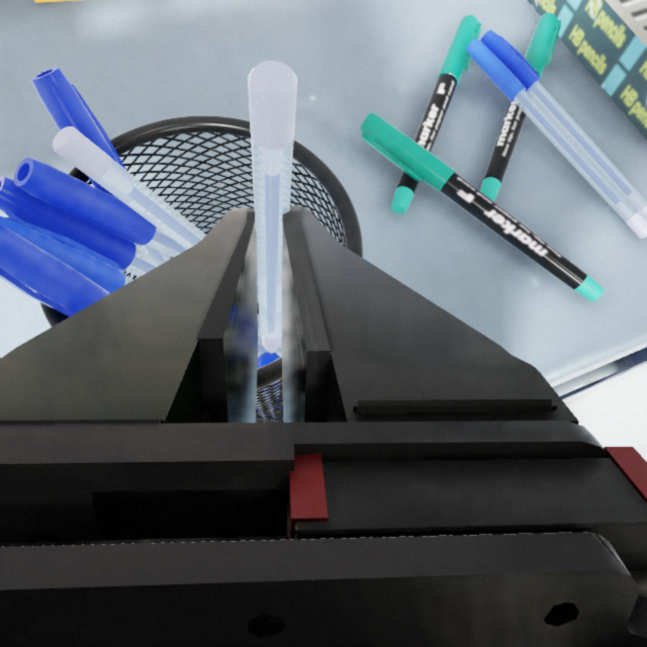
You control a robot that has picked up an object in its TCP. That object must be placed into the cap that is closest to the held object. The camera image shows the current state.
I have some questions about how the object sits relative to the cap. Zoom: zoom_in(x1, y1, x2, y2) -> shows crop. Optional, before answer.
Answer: zoom_in(220, 300, 330, 410)
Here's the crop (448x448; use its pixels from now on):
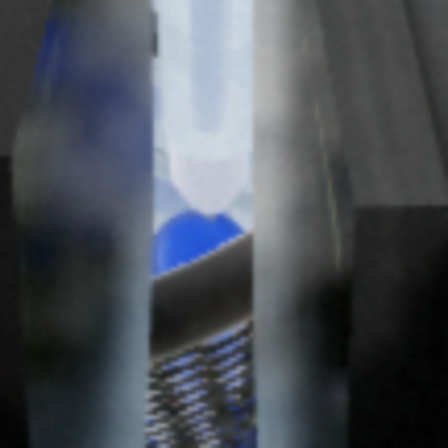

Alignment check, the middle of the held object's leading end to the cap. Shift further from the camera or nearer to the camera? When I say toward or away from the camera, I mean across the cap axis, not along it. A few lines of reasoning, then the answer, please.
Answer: Bottom at (209, 220), cap at (200, 258)
Gap along the axis ≈ 1.9 mm
Pushed straight in, it lands at (209, 227)
Its miss has a component of 30.3 px further from the camera
Scale that way ≈ 10.62 px/mm
Offset = 30.3 / 10.62 = 2.9 mm
So: Nearer

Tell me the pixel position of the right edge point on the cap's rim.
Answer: (243, 257)

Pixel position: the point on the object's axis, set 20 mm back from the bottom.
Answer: (210, 139)

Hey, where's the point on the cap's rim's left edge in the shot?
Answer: (156, 259)

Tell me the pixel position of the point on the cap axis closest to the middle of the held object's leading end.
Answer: (200, 251)
